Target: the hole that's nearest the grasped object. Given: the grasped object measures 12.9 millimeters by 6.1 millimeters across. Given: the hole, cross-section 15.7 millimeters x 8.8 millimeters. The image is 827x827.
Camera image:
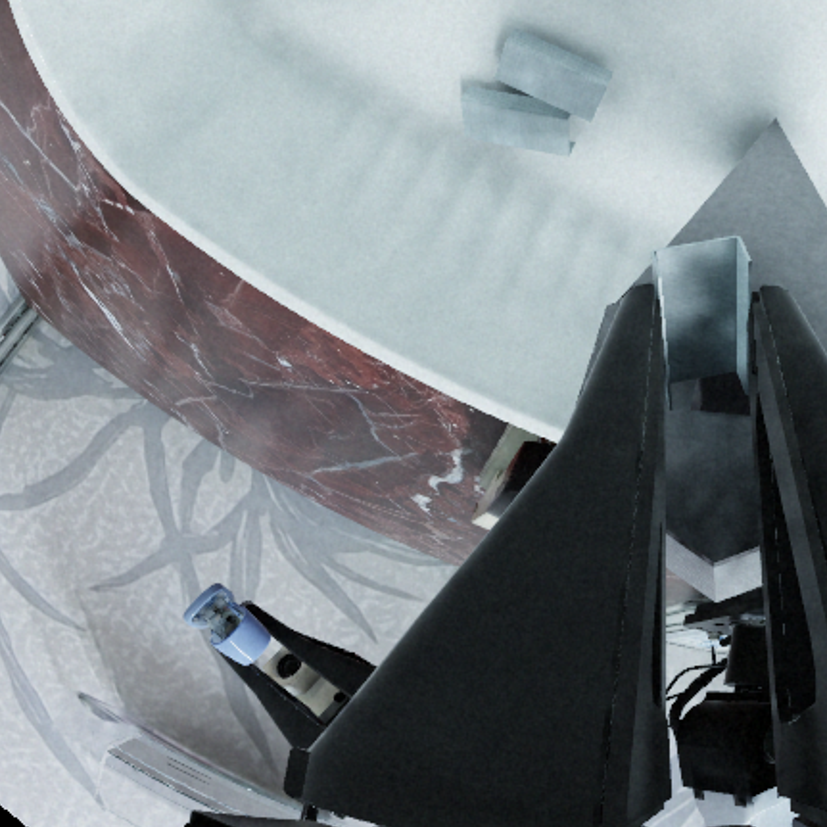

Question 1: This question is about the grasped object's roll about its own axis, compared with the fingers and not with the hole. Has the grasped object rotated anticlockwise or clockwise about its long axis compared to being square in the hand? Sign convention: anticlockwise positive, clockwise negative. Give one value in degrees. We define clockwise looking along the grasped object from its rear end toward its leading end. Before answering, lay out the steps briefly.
Across its leading end, its midline runs from [665, 396] to [743, 381]
Square in the fingers, that would run from [665, 390] to [744, 386]
So it's rolled about 11° anticlockwise
Answer: 11
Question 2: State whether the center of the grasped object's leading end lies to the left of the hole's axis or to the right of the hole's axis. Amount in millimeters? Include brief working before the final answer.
Leading end at [705, 389], hole at [741, 392]
Gap along the axis ≈ 2.1 mm
Pushed straight in, it lands at [705, 395]
Its miss has a component of 36.5 px to the left
Scale that way ≈ 6.09 px/mm
Offset = 36.5 / 6.09 = 6.0 mm
Answer: 6.0 mm left
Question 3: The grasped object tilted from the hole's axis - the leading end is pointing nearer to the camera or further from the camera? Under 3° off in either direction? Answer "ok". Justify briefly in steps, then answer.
If it were straight, the grasped object would be seen about 30° from end-on
It's seen about 39° from end-on
Its rear end leans 39 - 30 = 9° further from the camera, so its leading end points nearer to the camera
Answer: Nearer
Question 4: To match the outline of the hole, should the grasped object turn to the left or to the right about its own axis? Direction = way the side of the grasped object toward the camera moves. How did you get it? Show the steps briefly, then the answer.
Across its leading end, its midline runs from [665, 396] to [743, 381]
Matched to the hole, that would run from [666, 385] to [744, 392]
So it's rolled about 22° to the right
Answer: Left
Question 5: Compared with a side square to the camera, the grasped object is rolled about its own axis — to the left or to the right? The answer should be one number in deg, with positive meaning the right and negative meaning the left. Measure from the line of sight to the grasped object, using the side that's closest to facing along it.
12
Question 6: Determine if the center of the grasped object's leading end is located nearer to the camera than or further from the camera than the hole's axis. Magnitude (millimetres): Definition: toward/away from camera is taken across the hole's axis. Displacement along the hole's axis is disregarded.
0.4 mm nearer
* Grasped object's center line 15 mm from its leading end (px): [702, 327]
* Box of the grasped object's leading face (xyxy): [662, 368, 748, 410]
